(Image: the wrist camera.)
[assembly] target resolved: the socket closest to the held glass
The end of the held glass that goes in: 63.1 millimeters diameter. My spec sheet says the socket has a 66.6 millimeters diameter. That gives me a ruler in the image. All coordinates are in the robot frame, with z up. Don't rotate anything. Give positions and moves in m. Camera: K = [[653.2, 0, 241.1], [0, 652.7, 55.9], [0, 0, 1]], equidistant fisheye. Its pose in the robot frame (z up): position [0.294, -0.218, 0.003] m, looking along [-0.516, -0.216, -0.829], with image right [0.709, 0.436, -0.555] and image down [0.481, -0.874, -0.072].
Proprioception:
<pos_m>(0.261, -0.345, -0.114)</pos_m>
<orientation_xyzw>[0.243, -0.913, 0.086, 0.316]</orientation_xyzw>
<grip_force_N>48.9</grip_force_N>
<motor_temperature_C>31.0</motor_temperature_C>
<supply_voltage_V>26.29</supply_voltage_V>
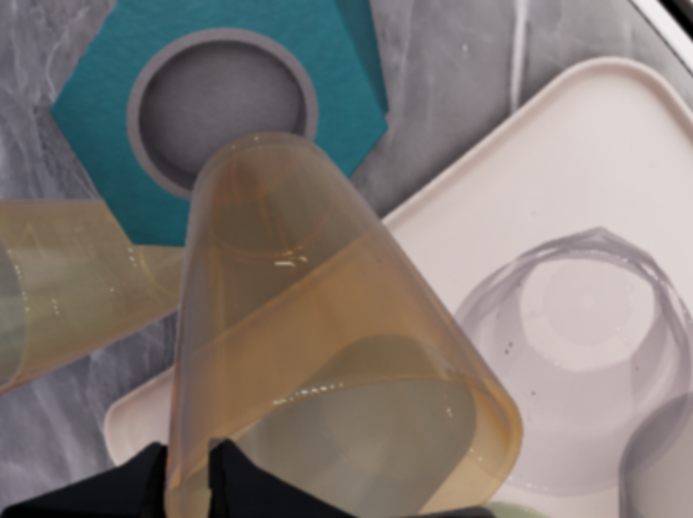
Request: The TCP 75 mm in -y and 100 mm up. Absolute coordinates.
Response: (0.261, -0.420, -0.014)
